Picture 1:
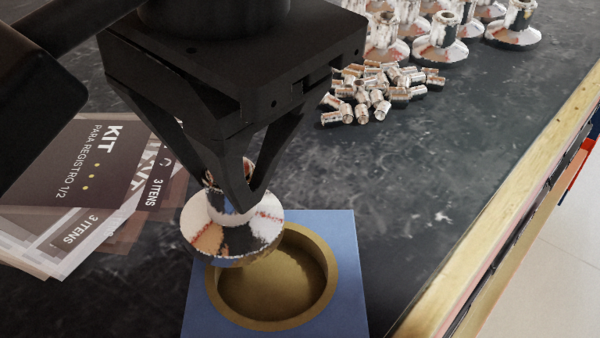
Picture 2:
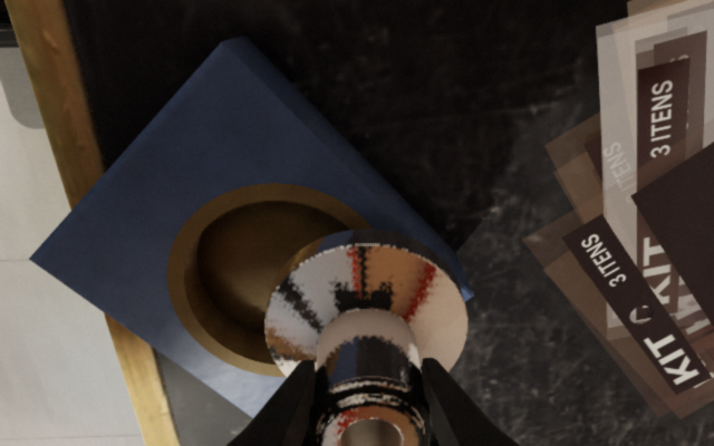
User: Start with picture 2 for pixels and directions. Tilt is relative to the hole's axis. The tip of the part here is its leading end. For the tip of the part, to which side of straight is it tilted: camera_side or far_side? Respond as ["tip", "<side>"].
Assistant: ["tip", "camera_side"]
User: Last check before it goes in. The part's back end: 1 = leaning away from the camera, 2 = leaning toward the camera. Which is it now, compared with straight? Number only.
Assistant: 1
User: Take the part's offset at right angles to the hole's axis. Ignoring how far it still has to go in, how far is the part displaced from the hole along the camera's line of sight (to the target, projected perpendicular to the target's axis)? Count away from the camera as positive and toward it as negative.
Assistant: -5.3 mm
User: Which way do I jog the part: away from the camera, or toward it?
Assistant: away
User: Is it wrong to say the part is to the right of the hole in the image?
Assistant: No
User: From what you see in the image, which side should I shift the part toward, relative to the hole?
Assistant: The left
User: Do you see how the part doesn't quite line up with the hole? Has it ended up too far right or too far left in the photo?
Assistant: It's ended up too far right.
